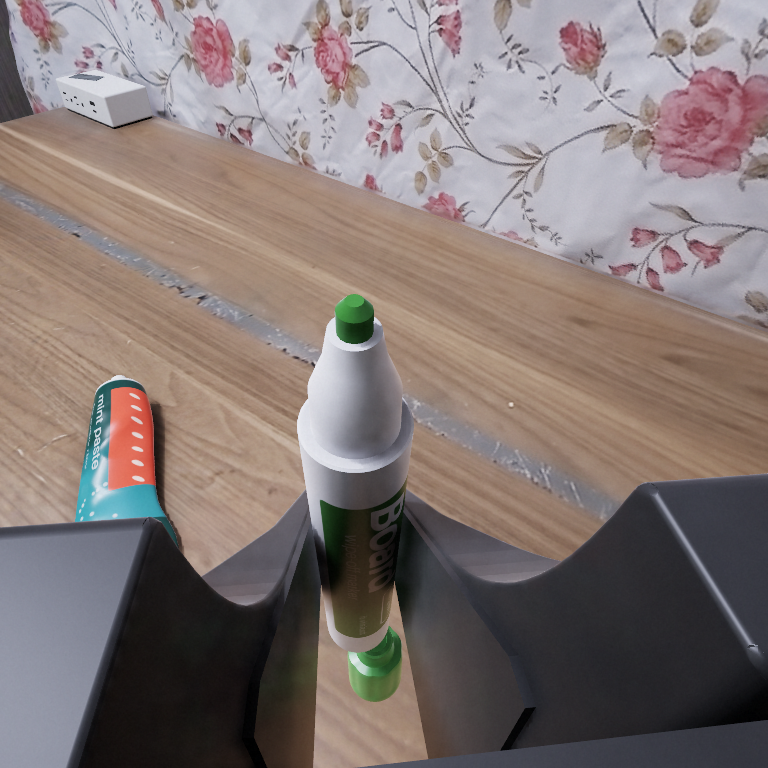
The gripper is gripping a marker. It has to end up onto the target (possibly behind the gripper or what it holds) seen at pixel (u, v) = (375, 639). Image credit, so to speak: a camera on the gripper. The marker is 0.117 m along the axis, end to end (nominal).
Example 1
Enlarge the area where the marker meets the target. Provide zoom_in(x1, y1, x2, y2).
zoom_in(230, 530, 400, 700)
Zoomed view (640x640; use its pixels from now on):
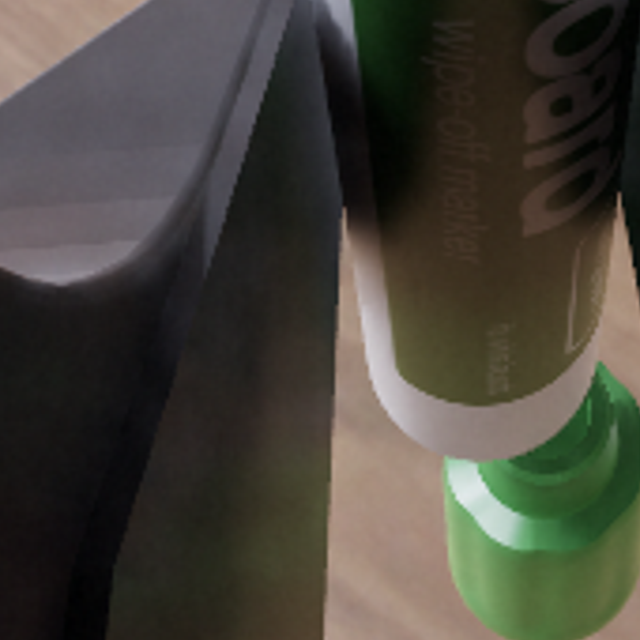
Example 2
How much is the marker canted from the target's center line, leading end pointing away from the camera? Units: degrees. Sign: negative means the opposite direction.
6
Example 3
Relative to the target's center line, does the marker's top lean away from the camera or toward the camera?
Toward
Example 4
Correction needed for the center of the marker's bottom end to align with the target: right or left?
Right
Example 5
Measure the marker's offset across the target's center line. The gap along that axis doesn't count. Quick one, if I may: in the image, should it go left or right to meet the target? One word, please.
right
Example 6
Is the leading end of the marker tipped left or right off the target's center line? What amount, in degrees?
Left, 1 deg
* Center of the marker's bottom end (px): (483, 339)
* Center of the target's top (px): (546, 412)
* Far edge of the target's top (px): (544, 344)
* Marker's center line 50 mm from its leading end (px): (479, 49)
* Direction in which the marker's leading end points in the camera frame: [-0.03, 0.65, 0.76]
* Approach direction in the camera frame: [-0.01, 0.73, 0.69]
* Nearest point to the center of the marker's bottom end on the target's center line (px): (546, 336)
